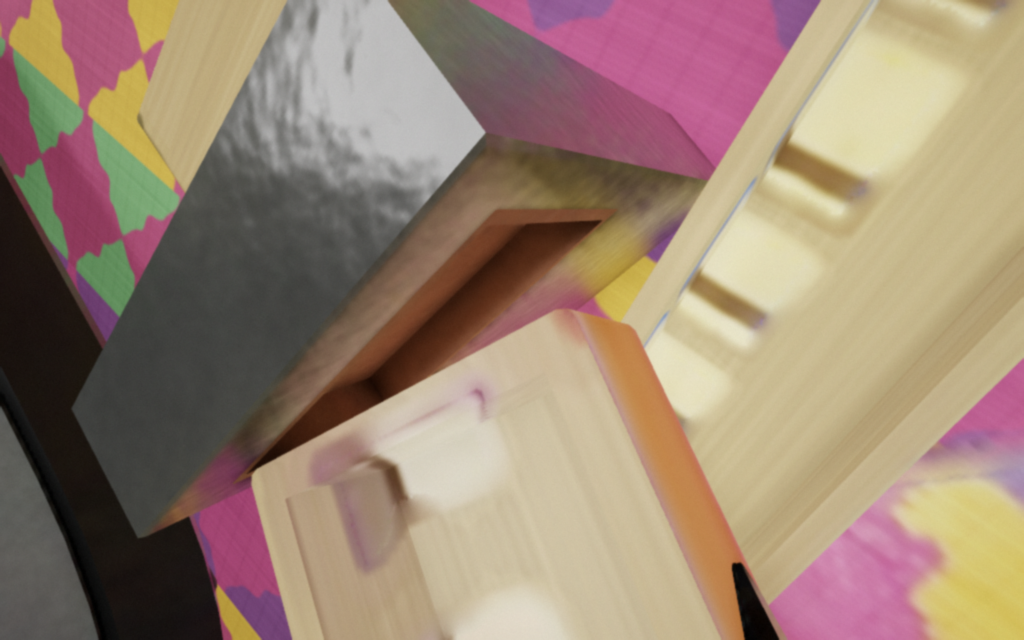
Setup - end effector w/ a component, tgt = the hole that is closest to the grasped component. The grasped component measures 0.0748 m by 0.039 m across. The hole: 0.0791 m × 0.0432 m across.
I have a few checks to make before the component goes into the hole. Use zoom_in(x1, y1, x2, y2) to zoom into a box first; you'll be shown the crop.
zoom_in(180, 60, 760, 640)
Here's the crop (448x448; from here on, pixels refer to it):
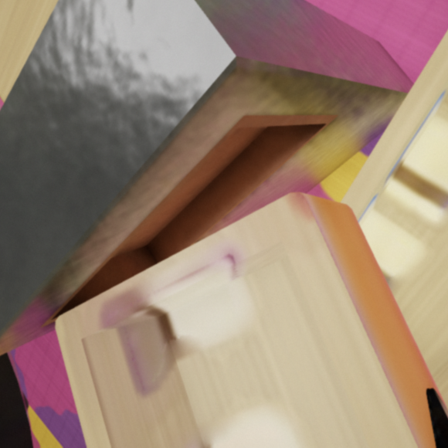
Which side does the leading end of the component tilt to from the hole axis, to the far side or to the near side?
Far side
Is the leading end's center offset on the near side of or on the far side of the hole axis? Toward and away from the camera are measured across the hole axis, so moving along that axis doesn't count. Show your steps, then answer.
Leading end at (205, 257), hole at (187, 223)
Gap along the axis ≈ 10.0 mm
Pushed straight in, it lands at (185, 227)
Its miss has a component of 2.7 px to the far side
Scale that way ≈ 0.81 px/mm
Offset = 2.7 / 0.81 = 3.3 mm
Answer: Far side
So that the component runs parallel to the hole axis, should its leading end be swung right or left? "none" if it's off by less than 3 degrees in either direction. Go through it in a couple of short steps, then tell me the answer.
Leading end at (205, 257)
30 mm back along its center line: (246, 369)
If it were straight, that would be at (269, 355)
The difference has a component of 26.4 px left
At about 4.04 px/mm, that's 26.4 / 4.04 = 6.5 mm
Its rear end leans asin(6.5 / 30) = 13° that way, so its leading end points right
Answer: Left
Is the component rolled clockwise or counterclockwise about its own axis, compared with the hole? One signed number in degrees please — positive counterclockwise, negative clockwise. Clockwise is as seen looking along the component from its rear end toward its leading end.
-11
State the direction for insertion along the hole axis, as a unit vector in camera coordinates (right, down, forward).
[-0.57, -0.81, 0.17]
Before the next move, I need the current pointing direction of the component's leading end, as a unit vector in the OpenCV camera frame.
[-0.37, -0.89, 0.25]
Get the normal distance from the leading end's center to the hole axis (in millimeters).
3.5
